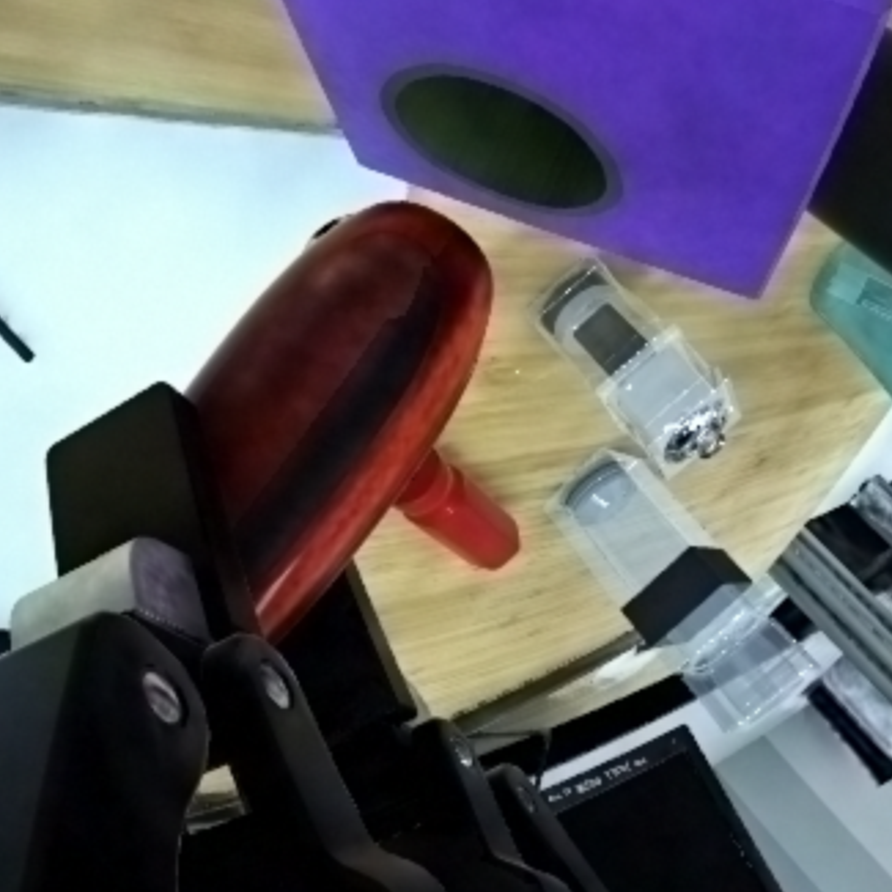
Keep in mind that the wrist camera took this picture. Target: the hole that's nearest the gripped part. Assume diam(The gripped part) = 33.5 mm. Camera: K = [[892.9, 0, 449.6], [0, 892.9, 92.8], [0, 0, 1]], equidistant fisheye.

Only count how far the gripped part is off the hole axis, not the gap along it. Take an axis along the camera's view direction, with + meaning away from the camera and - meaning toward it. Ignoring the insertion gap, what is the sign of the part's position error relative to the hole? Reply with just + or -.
+

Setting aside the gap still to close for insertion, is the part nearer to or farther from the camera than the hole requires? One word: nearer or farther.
farther

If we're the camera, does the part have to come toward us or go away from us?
toward us

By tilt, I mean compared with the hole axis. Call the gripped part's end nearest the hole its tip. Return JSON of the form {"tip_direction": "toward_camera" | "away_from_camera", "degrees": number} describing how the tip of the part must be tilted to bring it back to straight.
{"tip_direction": "toward_camera", "degrees": 6}

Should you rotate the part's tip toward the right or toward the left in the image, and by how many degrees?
Toward the left, 9°

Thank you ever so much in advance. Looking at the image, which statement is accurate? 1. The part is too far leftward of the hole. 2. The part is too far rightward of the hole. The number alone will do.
1
